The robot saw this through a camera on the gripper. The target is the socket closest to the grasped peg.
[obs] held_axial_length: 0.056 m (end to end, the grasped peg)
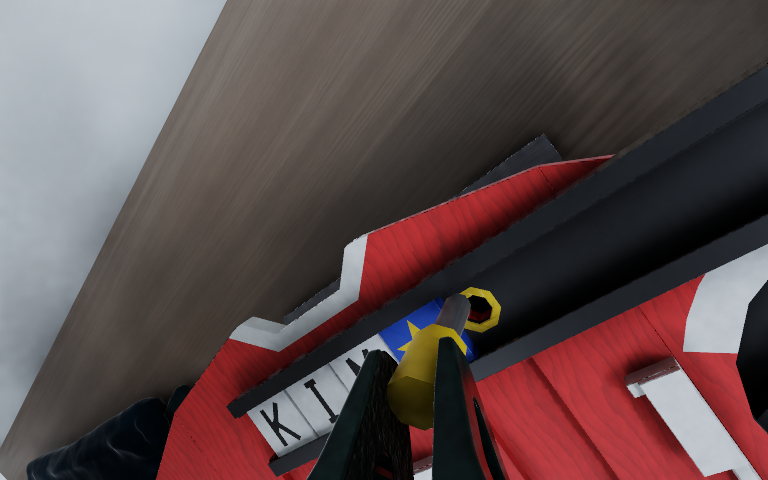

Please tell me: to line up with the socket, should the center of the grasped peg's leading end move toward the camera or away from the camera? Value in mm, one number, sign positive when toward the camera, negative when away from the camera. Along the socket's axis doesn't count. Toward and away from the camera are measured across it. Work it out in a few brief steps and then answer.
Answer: Leading end at (459, 302), socket at (476, 310)
Gap along the axis ≈ 11.2 mm
Pushed straight in, it lands at (464, 291)
Its miss has a component of 12.3 px toward the camera
Scale that way ≈ 2.33 px/mm
Offset = 12.3 / 2.33 = 5.3 mm
Answer: -5.3
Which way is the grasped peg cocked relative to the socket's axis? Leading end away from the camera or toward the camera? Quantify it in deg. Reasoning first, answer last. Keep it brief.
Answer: If it were straight, the grasped peg would be seen about 24° from end-on
It's seen about 31° from end-on
Its tail end leans 31 - 24 = 7° away from the camera, so its leading end points toward the camera
Answer: toward, 7°
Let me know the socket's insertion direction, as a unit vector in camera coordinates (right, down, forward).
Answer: [0.34, -0.24, 0.91]
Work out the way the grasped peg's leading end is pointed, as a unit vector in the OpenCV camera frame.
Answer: [0.36, -0.34, 0.87]
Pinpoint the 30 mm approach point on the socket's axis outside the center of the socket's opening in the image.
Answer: (463, 345)
